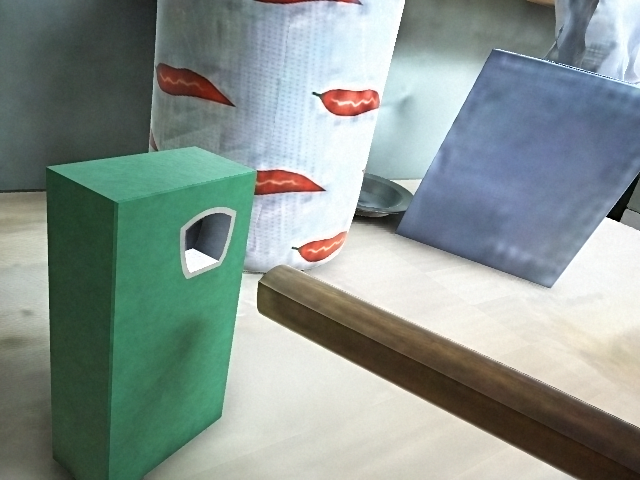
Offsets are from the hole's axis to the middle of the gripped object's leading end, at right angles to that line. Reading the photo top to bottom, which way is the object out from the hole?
Toward the bottom

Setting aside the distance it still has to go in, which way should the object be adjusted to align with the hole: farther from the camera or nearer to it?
Nearer
